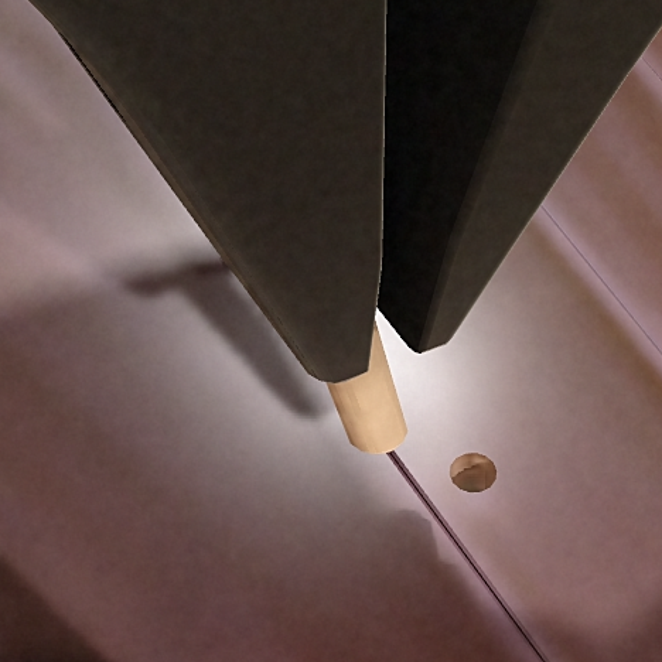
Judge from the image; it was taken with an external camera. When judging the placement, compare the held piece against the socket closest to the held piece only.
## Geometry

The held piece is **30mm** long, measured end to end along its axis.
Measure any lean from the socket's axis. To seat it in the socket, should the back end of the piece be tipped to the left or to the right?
right

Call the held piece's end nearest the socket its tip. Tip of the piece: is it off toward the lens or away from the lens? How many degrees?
Toward the lens, 14°

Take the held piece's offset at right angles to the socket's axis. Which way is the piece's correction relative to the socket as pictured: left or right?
Right

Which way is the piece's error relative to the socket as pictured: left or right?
Left
